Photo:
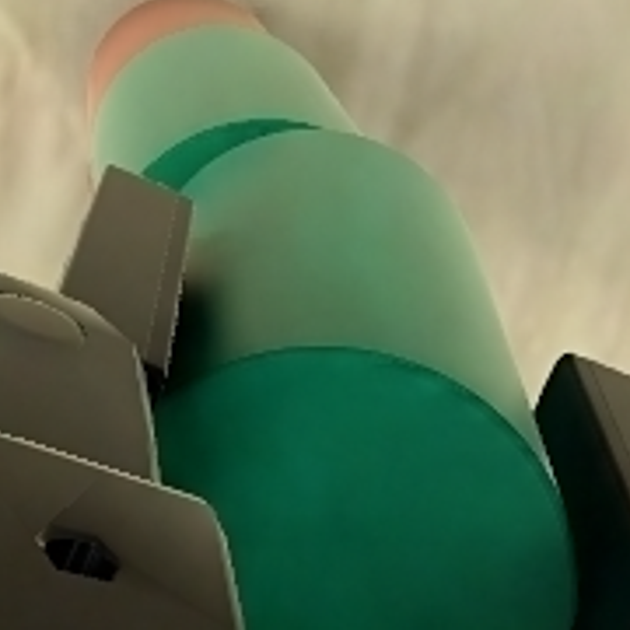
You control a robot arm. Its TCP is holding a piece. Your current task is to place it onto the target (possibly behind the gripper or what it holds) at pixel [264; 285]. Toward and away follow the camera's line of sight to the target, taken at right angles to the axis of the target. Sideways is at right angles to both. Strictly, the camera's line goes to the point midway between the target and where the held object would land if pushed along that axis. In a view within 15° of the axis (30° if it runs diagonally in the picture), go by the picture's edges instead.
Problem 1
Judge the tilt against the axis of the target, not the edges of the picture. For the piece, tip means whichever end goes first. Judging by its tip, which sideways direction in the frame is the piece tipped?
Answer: Right
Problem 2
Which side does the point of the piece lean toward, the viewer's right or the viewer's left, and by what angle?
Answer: The viewer's right, 6°
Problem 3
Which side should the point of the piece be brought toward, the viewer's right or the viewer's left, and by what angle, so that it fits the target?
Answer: The viewer's left, 6°
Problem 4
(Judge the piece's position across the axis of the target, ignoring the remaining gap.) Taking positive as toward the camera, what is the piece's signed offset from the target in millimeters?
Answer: -1.7 mm
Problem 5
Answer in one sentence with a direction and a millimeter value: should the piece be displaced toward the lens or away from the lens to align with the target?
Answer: It should be displaced 1.7 mm toward the lens.
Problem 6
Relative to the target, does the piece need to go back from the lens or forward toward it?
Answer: Forward toward the lens, 1.7 mm.
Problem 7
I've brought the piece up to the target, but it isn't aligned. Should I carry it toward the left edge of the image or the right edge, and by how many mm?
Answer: The left edge, 3.7 mm
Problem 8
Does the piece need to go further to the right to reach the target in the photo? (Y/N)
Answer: N
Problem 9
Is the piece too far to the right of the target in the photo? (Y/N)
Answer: Y
